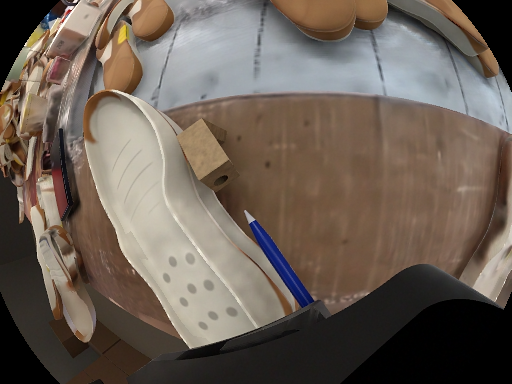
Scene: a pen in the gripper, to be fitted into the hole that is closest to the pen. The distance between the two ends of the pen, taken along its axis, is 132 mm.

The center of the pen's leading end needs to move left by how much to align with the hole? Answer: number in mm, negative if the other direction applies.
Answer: 2.5

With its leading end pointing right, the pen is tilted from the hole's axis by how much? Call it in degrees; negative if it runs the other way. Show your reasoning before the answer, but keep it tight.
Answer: Leading end at (244, 210)
50 mm back along its center line: (295, 286)
If it were straight, that would be at (295, 285)
The difference has a component of 0.0 px left
At about 1.89 px/mm, that's 0.0 / 1.89 = 0.0 mm
Its tail end leans asin(0.0 / 50) = 0° that way
So: 0

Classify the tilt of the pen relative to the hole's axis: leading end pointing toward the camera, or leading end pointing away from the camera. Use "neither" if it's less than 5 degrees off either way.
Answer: neither
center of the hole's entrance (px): (221, 180)
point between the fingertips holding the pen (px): (315, 312)
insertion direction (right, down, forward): [-0.54, -0.79, 0.30]
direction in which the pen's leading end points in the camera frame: [-0.54, -0.78, 0.31]
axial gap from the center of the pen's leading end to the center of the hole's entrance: 24.5 mm
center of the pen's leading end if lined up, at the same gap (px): (241, 213)
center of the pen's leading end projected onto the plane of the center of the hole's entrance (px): (223, 177)
